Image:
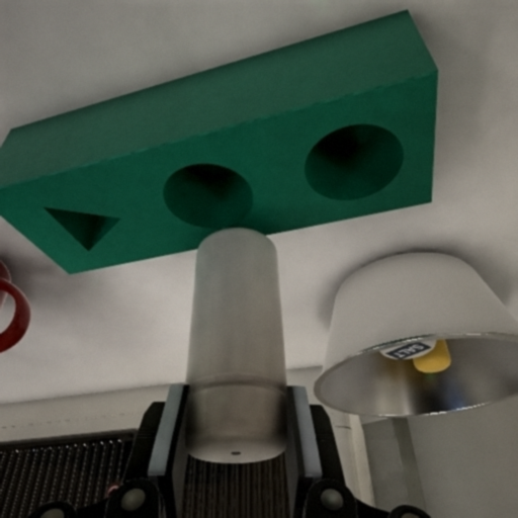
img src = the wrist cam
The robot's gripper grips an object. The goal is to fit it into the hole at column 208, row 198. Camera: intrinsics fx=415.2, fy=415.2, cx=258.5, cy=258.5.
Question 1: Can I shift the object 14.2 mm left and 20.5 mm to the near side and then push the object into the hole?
No. Swing the object's tail end 2° to the far side, pivoting on its leading end. Then make that move, and push it straight in.
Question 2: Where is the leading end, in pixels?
[237, 252]
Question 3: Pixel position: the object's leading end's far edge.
[235, 275]
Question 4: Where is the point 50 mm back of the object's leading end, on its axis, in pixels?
[236, 352]
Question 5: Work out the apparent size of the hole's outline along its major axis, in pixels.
91 px
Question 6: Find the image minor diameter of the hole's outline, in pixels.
64 px
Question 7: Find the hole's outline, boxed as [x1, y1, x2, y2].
[162, 163, 253, 227]
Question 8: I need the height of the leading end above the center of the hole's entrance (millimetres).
12.9 mm
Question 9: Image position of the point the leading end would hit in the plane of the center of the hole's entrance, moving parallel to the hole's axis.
[238, 231]
